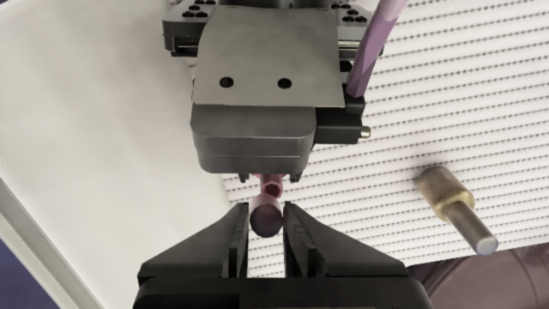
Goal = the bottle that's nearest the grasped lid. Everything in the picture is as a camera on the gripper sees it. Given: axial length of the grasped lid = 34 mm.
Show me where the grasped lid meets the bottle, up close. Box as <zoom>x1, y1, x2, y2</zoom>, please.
<zoom>210, 140, 340, 270</zoom>
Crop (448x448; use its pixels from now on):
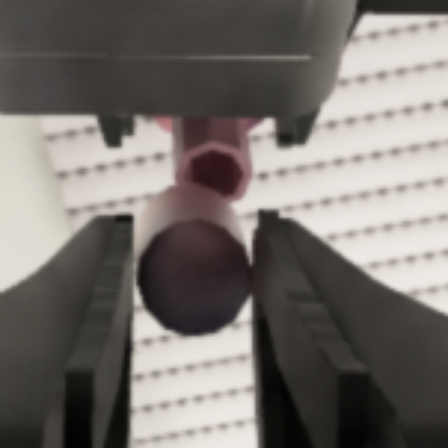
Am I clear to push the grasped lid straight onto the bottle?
No. Tilt the grasped lid's rear end 24° farther from the camera, pivoting on its leading end. Shift the grasped lid 0.42 cm right and 0.19 cm closer to the camera. Then push it straight on.
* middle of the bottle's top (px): (213, 175)
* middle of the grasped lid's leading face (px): (188, 237)
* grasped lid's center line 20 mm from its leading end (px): (191, 260)
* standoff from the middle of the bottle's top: 1.44 cm
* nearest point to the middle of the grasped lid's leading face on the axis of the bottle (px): (216, 225)
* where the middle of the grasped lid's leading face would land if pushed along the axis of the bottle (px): (186, 187)
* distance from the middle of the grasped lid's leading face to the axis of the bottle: 0.46 cm
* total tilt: 24°
